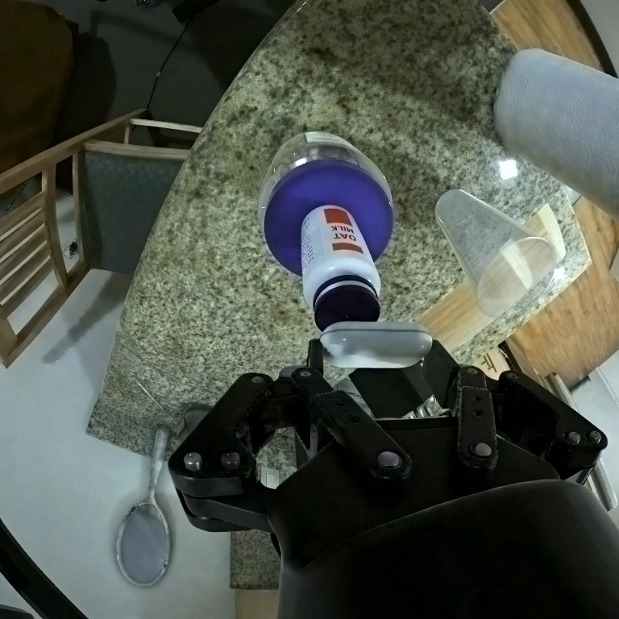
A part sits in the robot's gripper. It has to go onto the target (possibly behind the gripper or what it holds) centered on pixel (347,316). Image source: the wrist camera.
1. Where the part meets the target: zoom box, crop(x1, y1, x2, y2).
crop(260, 220, 460, 420)
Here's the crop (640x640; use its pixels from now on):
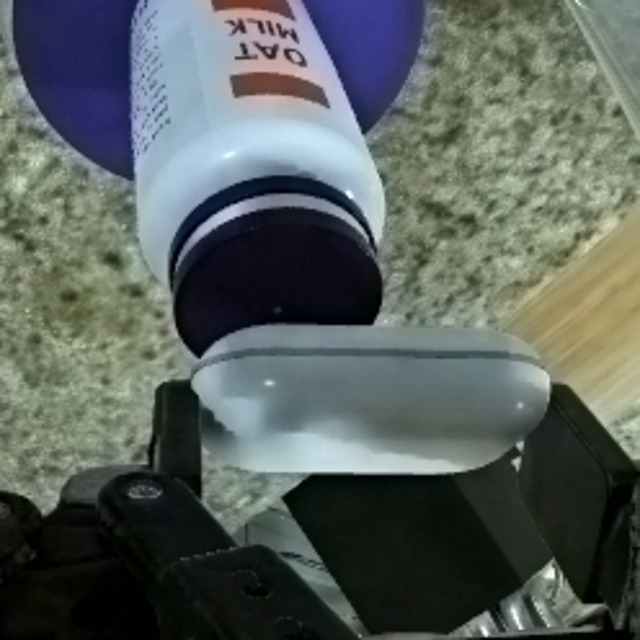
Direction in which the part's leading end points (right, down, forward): [0.04, -0.93, 0.37]
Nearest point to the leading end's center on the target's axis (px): (291, 360)
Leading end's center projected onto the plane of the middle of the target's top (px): (349, 300)
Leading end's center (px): (364, 353)

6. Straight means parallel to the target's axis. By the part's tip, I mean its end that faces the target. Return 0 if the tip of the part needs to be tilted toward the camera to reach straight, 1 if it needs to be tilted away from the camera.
1

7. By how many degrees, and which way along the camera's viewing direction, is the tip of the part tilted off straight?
24.1° toward the camera
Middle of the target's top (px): (279, 307)

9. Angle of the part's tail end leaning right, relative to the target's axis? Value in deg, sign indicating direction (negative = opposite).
-12.5
